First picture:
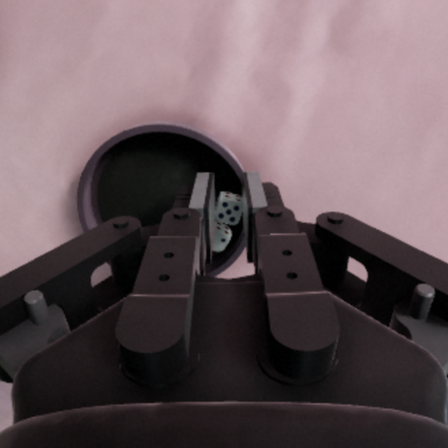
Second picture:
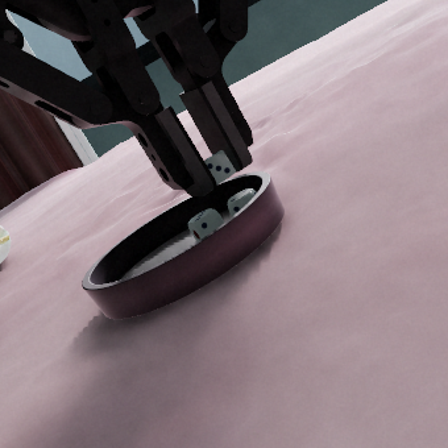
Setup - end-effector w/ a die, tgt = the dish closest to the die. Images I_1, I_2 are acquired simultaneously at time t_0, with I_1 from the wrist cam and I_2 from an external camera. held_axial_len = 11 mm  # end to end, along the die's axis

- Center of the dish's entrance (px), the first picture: [162, 214]
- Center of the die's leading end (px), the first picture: [228, 204]
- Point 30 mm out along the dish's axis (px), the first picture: [151, 248]
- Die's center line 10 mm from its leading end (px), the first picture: [228, 211]
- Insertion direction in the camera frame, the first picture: [0.02, -0.31, 0.95]
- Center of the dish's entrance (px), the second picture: [175, 227]
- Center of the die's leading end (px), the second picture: [225, 178]
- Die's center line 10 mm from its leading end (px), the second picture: [212, 158]
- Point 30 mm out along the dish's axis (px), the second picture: [134, 160]
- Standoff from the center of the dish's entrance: 4 mm
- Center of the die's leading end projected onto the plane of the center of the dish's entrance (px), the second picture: [229, 186]
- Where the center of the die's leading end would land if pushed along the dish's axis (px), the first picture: [228, 200]

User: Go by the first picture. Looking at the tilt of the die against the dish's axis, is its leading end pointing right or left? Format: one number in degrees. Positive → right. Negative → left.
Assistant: 2

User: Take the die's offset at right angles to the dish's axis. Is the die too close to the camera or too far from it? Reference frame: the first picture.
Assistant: Too close

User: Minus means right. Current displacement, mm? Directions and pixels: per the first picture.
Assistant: -28 mm

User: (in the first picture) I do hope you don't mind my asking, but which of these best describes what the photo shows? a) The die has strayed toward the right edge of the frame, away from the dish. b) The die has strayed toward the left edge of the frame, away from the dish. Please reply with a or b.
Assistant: a

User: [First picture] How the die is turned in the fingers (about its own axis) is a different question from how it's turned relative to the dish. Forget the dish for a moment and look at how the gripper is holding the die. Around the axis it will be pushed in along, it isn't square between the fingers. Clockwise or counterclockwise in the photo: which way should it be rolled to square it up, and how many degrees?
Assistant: counterclockwise, 20 degrees
